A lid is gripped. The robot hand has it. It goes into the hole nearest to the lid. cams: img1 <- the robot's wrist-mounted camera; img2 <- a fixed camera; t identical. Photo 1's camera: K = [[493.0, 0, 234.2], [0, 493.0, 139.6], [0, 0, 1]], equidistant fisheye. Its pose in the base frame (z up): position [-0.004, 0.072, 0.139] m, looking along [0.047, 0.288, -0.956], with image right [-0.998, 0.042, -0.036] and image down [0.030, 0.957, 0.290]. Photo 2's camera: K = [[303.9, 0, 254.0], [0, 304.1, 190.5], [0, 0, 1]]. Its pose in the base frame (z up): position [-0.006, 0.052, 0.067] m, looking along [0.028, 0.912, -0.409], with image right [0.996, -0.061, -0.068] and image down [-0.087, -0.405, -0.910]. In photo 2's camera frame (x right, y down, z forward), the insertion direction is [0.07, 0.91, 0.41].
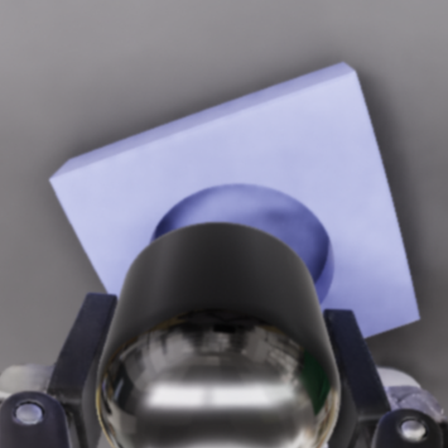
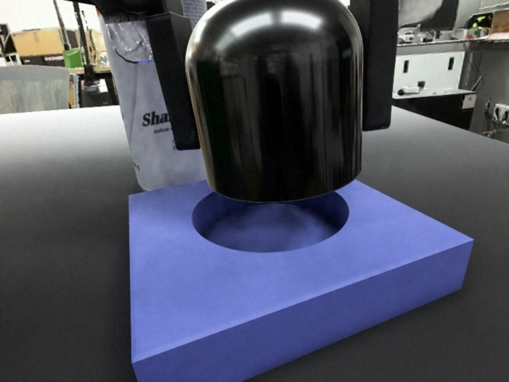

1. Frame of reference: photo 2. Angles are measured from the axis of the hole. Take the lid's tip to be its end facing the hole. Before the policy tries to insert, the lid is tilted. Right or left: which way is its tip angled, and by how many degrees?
Right, 3 degrees

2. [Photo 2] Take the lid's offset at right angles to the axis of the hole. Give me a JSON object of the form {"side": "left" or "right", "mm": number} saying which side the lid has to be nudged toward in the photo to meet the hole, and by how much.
{"side": "left", "mm": 5.2}

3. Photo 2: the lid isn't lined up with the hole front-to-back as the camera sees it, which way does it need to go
forward, toward the camera

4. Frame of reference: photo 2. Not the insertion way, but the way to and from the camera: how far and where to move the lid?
4.7 mm closer to the camera
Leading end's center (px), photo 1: (218, 307)
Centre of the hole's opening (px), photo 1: (240, 270)
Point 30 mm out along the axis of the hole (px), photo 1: (236, 336)
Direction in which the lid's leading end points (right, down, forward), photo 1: [-0.02, -0.29, 0.96]
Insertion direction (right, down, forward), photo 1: [0.04, -0.29, 0.96]
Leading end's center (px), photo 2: (282, 168)
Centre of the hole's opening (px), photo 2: (269, 206)
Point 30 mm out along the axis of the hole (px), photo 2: (264, 121)
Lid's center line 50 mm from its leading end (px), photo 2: (266, 3)
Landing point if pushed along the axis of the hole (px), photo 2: (283, 200)
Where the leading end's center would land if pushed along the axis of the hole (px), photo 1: (221, 282)
